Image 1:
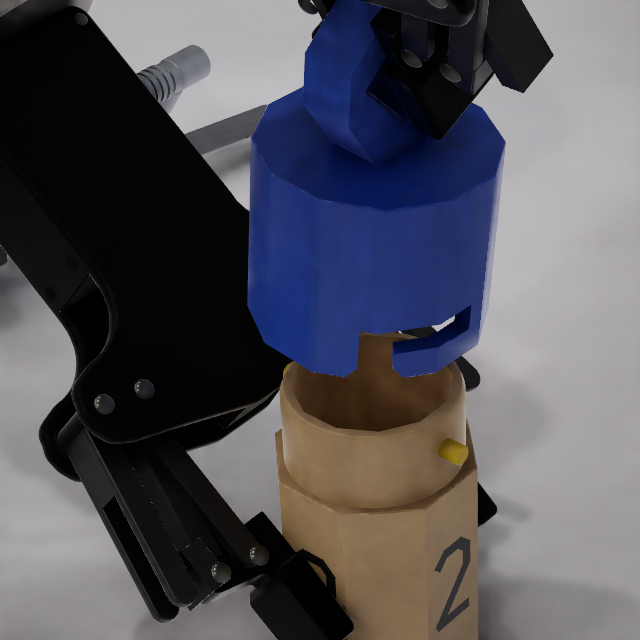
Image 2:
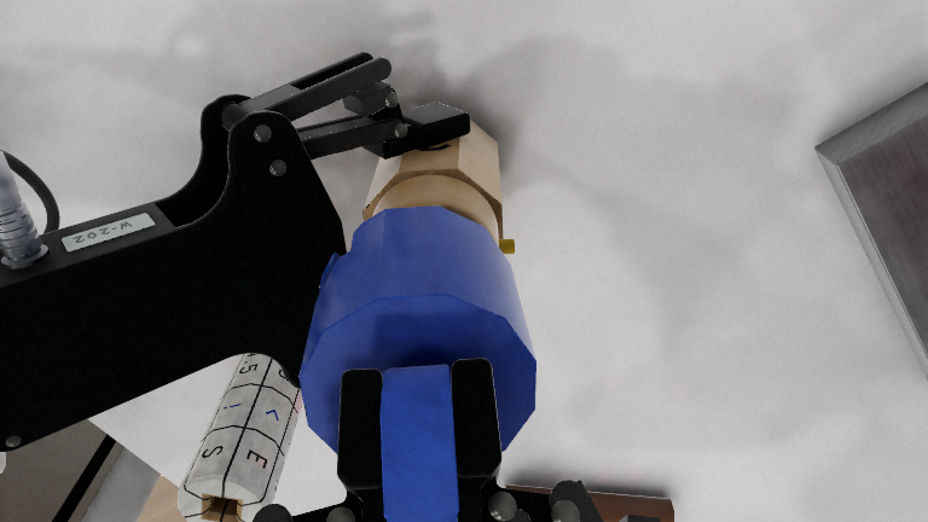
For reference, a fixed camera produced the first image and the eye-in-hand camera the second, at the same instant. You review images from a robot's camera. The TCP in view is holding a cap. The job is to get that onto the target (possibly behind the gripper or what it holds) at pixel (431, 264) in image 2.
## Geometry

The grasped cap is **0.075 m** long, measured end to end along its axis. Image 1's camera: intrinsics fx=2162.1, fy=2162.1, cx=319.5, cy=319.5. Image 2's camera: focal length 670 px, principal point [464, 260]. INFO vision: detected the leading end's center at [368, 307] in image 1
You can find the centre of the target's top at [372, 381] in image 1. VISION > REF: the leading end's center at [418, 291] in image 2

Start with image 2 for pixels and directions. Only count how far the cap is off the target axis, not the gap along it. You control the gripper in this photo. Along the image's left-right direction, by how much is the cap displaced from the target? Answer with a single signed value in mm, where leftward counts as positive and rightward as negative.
+3 mm
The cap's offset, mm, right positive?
-3 mm
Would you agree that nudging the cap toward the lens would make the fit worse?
Yes
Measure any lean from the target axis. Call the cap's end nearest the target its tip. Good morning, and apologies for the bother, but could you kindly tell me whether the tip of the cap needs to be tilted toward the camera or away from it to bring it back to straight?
Toward
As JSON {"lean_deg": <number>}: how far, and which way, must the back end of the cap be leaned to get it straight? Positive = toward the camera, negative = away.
{"lean_deg": -3}
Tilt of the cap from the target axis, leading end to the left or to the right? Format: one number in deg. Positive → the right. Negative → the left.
-4
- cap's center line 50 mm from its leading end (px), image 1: [381, 99]
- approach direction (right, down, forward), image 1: [0.04, 0.81, 0.58]
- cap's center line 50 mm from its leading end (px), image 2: [421, 425]
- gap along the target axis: 17 mm
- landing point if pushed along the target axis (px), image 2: [422, 258]
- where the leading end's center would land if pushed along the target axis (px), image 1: [370, 372]
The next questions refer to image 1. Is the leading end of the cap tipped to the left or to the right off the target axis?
left
